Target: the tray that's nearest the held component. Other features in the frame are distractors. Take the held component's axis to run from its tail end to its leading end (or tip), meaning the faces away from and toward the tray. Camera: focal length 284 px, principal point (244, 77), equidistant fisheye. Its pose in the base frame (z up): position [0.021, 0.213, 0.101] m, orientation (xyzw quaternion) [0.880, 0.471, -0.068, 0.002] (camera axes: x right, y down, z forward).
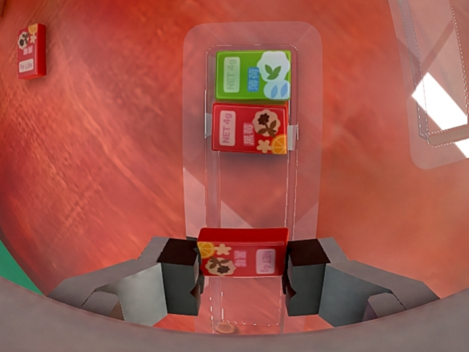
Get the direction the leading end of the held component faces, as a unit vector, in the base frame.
[-0.30, 0.05, -0.95]
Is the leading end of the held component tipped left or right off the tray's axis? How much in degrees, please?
10° left
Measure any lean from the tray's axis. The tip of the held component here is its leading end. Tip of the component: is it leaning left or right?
Left.
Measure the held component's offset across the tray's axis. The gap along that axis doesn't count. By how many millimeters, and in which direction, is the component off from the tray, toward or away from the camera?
0.8 mm away from the camera
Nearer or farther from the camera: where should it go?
nearer
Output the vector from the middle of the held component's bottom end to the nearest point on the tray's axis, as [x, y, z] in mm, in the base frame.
[-0.5, 0.6, 0.0]
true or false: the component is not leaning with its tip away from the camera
true
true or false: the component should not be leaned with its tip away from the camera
false
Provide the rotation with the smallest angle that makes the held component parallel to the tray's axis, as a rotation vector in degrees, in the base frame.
[-3, -17, 0]
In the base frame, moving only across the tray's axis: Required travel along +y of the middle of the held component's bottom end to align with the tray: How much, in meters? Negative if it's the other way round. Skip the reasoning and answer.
0.0006
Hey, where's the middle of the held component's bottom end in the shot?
(244, 246)
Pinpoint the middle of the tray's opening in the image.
(249, 228)
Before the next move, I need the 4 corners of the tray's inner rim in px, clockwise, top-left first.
(207, 46), (296, 45), (281, 343), (214, 338)
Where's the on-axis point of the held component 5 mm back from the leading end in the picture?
(245, 258)
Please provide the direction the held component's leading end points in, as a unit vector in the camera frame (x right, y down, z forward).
[-0.01, -0.21, 0.98]
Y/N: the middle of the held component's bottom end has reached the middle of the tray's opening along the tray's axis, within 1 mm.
No
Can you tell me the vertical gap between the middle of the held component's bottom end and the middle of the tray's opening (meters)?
0.0114
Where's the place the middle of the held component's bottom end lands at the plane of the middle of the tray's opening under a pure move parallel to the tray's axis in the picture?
(248, 229)
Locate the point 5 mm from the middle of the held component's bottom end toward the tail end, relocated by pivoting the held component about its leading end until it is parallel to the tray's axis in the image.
(242, 254)
